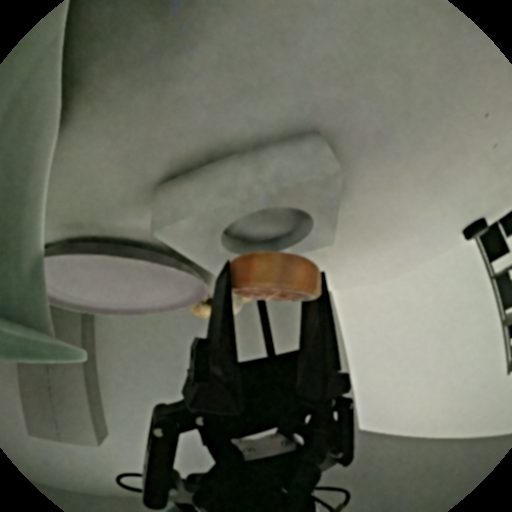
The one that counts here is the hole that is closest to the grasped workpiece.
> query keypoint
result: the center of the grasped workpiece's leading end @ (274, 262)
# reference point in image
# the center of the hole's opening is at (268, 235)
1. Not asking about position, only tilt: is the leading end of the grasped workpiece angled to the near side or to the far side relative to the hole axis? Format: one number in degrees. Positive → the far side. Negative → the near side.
-3
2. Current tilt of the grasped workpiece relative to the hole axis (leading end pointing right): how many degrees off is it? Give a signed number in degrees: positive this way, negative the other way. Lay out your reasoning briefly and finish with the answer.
Leading end at (274, 262)
20 mm back along its center line: (272, 295)
If it were straight, that would be at (281, 294)
The difference has a component of 9.2 px left
At about 1.74 px/mm, that's 9.2 / 1.74 = 5.3 mm
Its back end leans asin(5.3 / 20) = 15° that way, so its leading end points right
So: +15
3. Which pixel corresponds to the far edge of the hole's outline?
(272, 253)
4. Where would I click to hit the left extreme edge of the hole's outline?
(222, 246)
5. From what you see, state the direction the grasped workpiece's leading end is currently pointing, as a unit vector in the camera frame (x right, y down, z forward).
[0.08, -0.95, 0.30]
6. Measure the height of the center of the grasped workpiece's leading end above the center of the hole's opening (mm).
18.3
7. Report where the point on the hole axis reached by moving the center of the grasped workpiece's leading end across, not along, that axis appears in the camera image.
(274, 262)
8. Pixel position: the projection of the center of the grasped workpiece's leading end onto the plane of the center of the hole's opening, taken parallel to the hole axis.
(268, 235)
